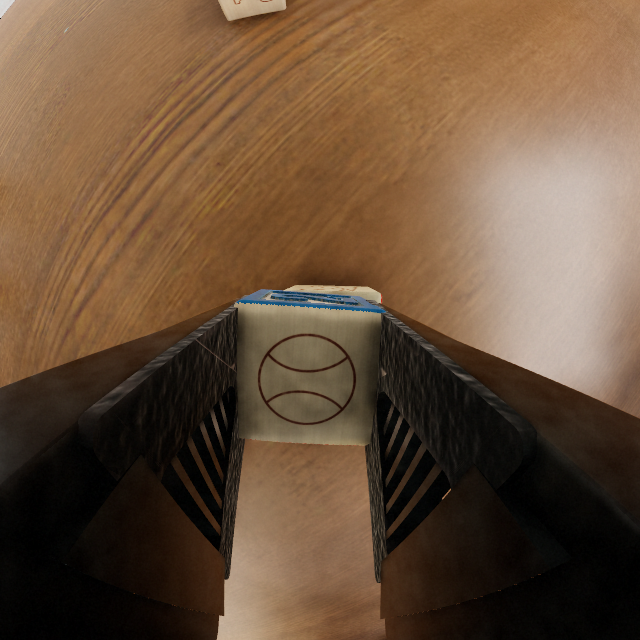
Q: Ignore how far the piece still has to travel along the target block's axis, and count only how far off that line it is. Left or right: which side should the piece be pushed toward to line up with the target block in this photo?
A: right
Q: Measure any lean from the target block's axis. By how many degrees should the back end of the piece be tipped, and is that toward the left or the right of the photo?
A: 5°, toward the left.
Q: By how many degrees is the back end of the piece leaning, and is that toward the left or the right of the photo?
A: 5°, toward the right.
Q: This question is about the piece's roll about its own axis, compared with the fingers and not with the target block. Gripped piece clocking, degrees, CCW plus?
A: -2°
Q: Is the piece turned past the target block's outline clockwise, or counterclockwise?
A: clockwise
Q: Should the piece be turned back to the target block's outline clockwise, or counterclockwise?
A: counterclockwise
